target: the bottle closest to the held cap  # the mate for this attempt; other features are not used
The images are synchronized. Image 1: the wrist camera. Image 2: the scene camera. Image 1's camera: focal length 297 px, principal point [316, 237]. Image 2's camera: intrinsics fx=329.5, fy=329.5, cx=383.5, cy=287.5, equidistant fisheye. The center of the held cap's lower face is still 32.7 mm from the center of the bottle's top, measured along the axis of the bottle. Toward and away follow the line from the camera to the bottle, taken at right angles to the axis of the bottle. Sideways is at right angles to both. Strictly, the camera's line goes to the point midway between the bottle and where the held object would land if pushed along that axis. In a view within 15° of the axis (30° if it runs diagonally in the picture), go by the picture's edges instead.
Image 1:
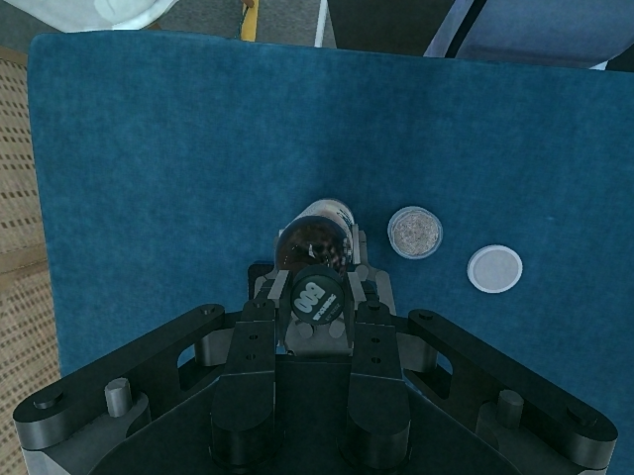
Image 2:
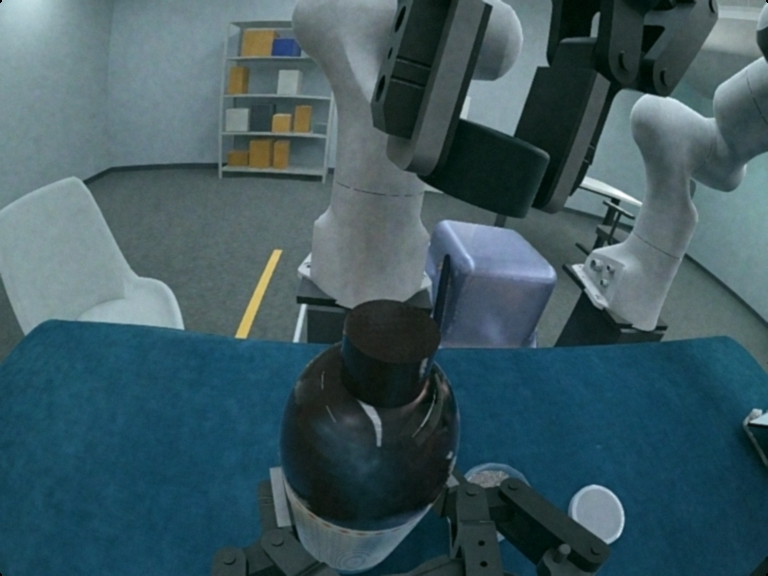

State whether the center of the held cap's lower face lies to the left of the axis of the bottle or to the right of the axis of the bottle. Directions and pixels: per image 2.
right
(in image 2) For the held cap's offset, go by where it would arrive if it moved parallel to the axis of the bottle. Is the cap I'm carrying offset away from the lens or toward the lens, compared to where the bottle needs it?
It's offset away from the lens.
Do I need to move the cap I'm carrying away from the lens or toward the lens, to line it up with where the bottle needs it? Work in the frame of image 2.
I need to move it toward the lens.
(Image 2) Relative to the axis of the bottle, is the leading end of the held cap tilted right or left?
left
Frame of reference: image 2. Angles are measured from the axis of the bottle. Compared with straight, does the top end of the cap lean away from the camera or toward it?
away
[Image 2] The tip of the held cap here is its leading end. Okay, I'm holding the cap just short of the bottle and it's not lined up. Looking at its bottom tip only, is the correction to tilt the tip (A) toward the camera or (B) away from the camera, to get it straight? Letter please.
B
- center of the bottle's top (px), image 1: [300, 279]
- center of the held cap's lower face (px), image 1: [317, 288]
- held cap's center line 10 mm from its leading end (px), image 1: [317, 296]
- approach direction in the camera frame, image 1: [0.14, -0.24, 0.96]
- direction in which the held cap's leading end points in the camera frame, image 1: [0.02, -0.25, 0.97]
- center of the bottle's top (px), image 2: [393, 327]
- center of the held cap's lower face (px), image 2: [472, 193]
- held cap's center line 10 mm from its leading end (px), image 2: [486, 154]
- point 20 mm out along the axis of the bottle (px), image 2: [408, 254]
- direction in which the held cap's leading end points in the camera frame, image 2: [-0.26, 0.83, 0.50]
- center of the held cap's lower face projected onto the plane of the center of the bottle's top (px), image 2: [441, 305]
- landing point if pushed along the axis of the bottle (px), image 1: [324, 268]
